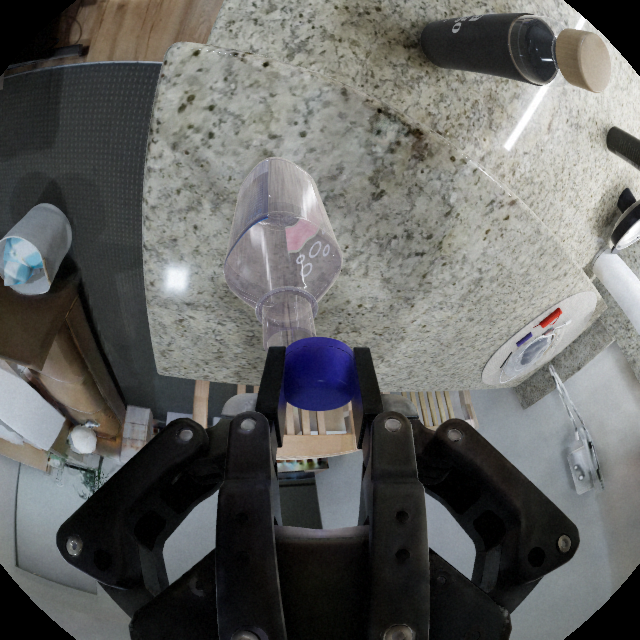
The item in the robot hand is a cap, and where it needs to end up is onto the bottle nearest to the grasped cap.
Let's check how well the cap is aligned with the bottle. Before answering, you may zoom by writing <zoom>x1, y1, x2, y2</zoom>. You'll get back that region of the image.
<zoom>240, 240, 420, 420</zoom>
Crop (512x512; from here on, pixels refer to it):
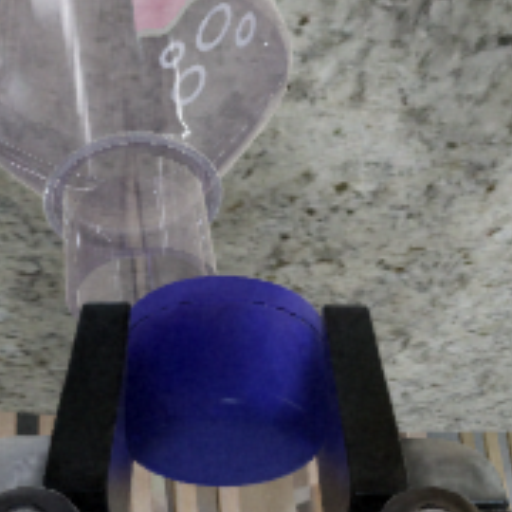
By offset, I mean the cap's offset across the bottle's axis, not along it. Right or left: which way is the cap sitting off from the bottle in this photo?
right
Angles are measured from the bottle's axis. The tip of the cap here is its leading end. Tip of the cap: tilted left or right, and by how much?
Right by 9°
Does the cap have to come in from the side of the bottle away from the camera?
No
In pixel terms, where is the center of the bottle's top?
[142, 296]
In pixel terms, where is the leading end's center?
[223, 334]
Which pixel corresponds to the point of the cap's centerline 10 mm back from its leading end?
[222, 392]
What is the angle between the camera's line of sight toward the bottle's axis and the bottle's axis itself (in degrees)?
54
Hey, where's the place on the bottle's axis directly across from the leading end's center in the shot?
[149, 360]
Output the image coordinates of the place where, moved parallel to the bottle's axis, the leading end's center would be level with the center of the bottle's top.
[211, 269]
